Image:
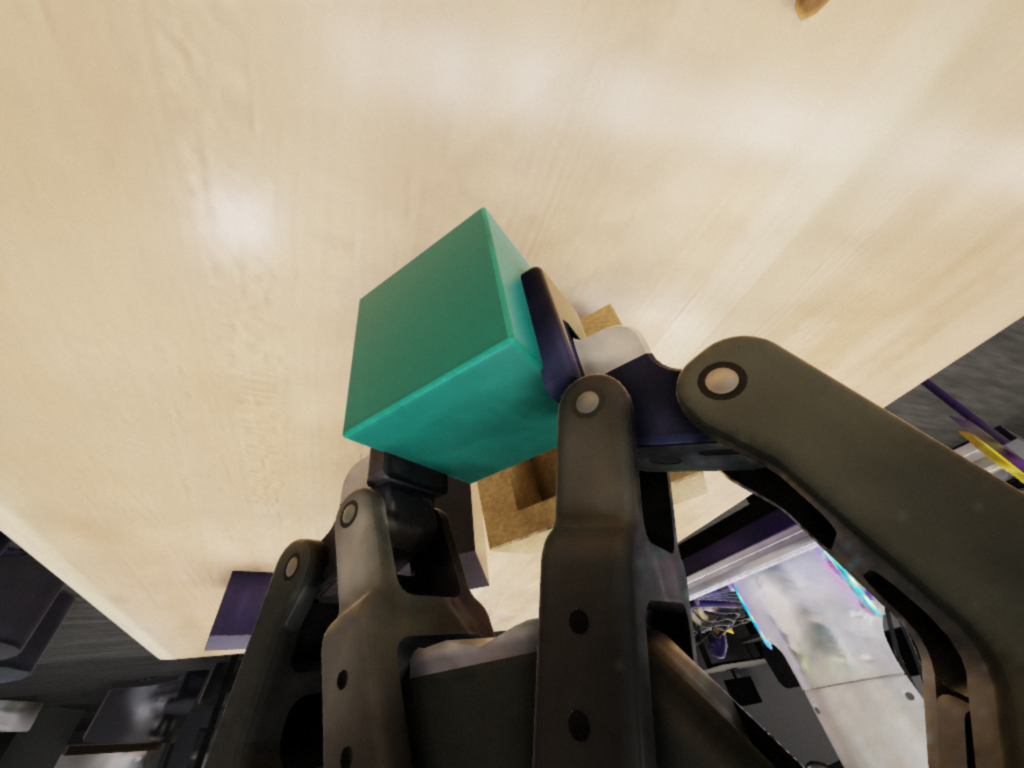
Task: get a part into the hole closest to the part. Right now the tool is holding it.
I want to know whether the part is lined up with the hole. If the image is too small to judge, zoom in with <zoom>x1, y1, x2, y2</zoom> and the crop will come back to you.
<zoom>340, 220, 680, 560</zoom>
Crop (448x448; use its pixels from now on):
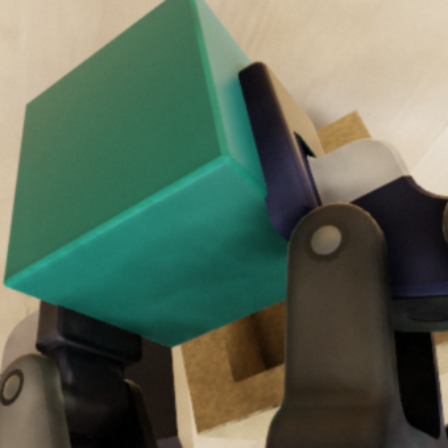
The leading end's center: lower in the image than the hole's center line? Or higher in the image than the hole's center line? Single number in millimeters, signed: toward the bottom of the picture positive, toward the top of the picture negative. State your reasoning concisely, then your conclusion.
Leading end at [236, 228], hole at [284, 272]
Gap along the axis ≈ 29.4 mm
Pushed straight in, it lands at [281, 267]
Its miss has a component of 6.3 px toward the top of the picture
Scale that way ≈ 3.31 px/mm
Offset = 6.3 / 3.31 = 1.9 mm
Answer: -1.9
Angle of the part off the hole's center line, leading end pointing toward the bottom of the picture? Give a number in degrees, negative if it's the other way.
3
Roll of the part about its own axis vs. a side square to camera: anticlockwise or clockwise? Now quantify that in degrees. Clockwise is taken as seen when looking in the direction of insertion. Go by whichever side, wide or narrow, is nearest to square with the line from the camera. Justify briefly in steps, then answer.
Across its leading end, its midline runs from [163, 265] to [319, 187]
Square to the camera, that would run from [178, 302] to [293, 156]
So it's rolled about 32° clockwise
Answer: Clockwise, 32°
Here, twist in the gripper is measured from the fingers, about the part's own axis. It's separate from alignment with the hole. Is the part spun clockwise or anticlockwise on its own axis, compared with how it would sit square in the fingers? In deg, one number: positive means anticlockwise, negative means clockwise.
-1
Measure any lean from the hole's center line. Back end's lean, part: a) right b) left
b
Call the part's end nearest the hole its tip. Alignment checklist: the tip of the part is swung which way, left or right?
right
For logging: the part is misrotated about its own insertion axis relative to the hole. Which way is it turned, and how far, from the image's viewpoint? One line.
clockwise 3 degrees
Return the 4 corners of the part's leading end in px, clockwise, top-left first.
[157, 197], [295, 118], [350, 274], [171, 349]
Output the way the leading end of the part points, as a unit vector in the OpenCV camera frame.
[0.53, 0.43, 0.73]
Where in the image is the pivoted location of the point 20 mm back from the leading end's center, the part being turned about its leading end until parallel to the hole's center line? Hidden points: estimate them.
[193, 192]
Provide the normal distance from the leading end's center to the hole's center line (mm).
2.1 mm
